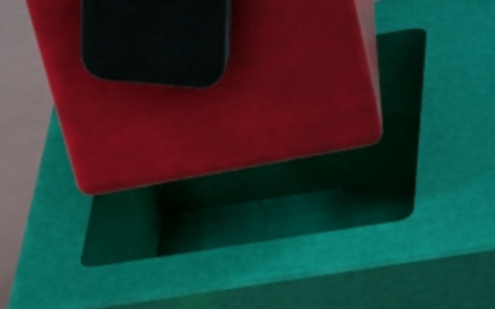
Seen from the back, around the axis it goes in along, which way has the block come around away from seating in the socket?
Counterclockwise

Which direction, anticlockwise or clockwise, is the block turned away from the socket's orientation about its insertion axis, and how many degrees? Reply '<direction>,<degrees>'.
anticlockwise,6

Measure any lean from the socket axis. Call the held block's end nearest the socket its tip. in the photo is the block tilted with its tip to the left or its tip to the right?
left

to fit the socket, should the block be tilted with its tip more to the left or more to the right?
right

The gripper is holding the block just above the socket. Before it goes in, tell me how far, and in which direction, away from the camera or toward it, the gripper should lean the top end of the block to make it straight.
3 degrees, toward the camera

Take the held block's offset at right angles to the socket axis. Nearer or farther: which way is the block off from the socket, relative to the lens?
Farther

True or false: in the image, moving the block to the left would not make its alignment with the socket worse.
False

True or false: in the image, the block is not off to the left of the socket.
False
